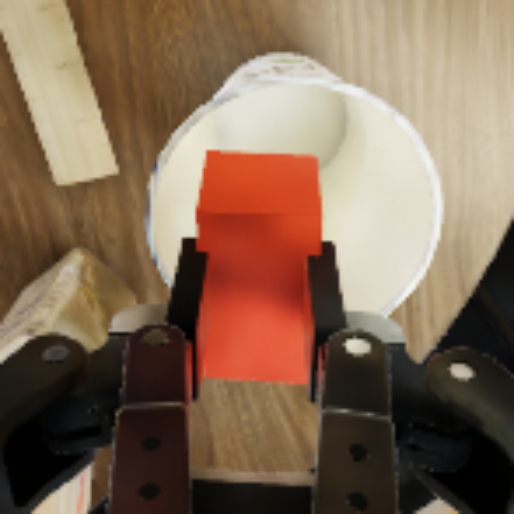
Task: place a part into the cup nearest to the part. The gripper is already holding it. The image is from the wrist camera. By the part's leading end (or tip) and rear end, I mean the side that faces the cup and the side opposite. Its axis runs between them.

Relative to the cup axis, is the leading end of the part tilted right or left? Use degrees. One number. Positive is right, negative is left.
1.9
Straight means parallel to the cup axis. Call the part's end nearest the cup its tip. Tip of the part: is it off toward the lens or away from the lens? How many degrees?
Toward the lens, 11.1°
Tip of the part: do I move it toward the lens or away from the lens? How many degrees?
Away from the lens, 11.1°
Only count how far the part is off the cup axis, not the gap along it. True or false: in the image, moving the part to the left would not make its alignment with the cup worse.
False
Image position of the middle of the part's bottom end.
x=260, y=237
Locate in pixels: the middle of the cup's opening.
x=291, y=223
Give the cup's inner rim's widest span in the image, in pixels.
281 px
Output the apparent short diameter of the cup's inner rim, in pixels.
254 px
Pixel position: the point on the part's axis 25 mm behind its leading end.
x=258, y=295
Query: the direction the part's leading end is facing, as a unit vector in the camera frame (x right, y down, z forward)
[0.07, -0.57, 0.82]
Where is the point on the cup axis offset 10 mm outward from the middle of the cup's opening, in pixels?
x=293, y=237
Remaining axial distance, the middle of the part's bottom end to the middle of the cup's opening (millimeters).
Unclear from this far: probably 0 to 12 mm. A closer look would settle it.
